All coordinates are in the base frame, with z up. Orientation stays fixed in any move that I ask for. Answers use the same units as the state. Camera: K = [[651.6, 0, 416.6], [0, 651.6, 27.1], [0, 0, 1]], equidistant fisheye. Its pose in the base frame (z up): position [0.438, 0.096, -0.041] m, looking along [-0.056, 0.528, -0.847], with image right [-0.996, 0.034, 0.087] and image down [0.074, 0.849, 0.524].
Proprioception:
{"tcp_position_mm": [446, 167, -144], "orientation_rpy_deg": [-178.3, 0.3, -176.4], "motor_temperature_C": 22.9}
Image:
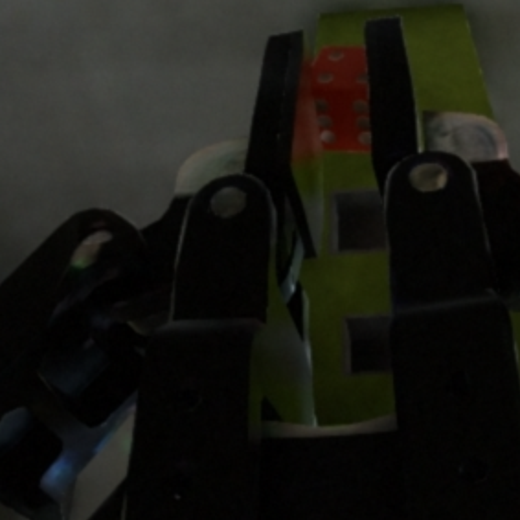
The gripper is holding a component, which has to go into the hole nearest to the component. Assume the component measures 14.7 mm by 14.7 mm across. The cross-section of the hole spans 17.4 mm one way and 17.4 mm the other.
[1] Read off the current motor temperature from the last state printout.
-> 22.9 C
